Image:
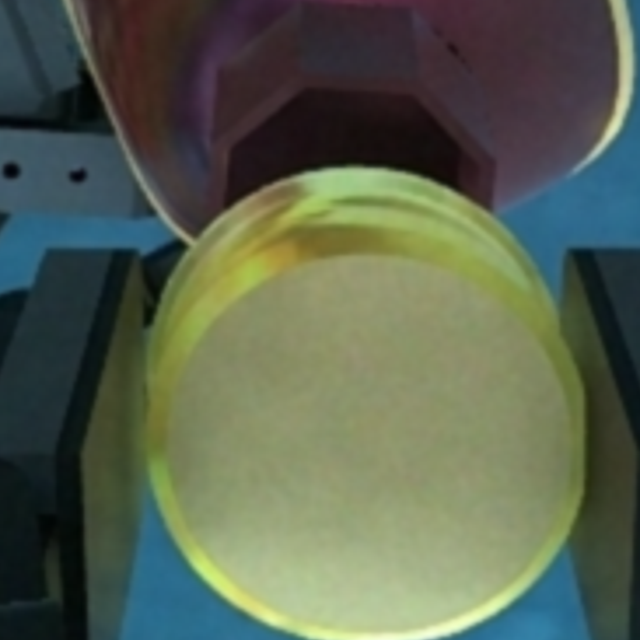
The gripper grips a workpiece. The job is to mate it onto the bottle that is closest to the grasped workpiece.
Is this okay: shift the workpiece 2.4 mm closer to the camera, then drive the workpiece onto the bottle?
Not yet. Swing the workpiece's rear end 15° farther from the camera, pivoting on its leading end. Then make that move, and guide it straight on.

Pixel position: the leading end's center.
[355, 366]

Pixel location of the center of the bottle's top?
[348, 207]

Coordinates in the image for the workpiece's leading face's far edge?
[365, 565]

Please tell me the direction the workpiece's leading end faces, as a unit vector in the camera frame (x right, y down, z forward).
[-0.03, -0.15, 0.99]

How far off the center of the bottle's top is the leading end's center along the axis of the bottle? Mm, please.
24.8 mm

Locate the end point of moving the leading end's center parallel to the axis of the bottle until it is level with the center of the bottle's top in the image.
[349, 231]
